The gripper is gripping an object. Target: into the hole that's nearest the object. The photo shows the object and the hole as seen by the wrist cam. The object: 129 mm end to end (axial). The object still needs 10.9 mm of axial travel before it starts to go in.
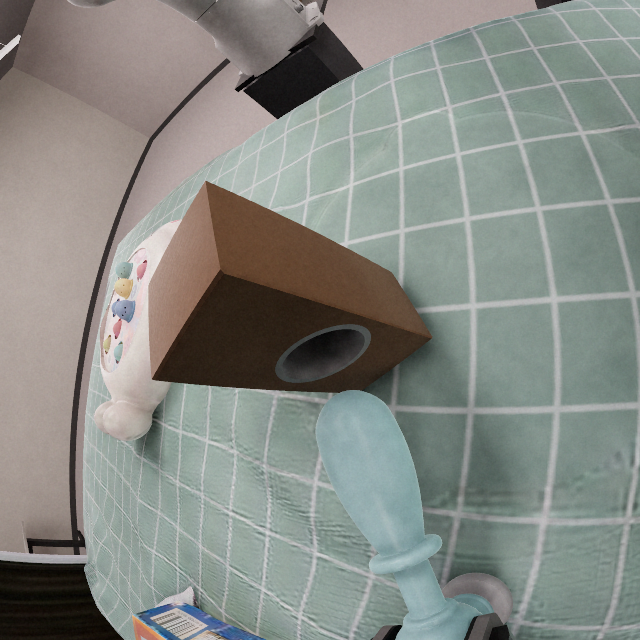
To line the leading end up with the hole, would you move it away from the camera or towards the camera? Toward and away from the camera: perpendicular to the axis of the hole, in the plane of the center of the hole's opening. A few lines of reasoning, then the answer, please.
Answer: Leading end at [340, 394], hole at [324, 356]
Gap along the axis ≈ 10.9 mm
Pushed straight in, it lands at [331, 370]
Its miss has a component of 15.9 px away from the camera
Scale that way ≈ 1.08 px/mm
Offset = 15.9 / 1.08 = 14.7 mm
So: towards
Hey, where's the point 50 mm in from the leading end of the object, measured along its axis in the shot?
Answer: [388, 514]
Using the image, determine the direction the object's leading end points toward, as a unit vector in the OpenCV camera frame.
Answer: [-0.32, -0.78, 0.53]
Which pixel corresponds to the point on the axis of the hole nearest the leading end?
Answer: [334, 382]
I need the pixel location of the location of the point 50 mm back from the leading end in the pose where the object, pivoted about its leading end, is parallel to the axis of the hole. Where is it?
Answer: [390, 513]
